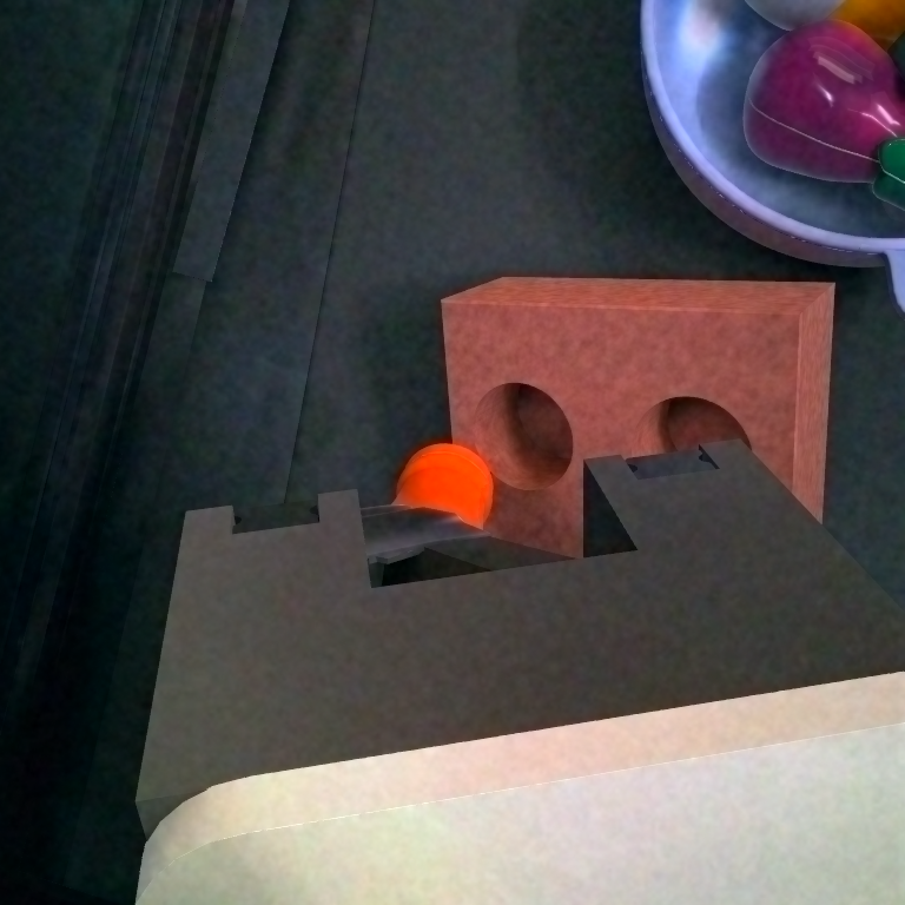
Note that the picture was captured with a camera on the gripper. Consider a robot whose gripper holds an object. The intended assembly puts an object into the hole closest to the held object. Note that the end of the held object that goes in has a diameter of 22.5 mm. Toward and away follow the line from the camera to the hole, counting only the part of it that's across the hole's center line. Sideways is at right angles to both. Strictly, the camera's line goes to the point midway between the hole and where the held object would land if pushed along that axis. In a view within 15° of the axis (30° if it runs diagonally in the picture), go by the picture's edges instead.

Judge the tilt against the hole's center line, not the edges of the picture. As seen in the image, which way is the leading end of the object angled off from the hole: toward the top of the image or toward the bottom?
top
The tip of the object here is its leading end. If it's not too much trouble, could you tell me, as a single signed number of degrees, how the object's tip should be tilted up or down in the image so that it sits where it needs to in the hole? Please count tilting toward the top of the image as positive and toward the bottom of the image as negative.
-19°
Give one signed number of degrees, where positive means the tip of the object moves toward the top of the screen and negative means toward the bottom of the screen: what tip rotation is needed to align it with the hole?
-19
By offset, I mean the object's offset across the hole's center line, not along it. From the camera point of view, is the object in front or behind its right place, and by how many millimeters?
In front, 1.6 mm
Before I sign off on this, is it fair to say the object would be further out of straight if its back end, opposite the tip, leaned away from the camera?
No
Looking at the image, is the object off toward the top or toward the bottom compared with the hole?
It's off toward the top of the image.
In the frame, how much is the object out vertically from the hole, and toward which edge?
0.7 mm, toward the top edge
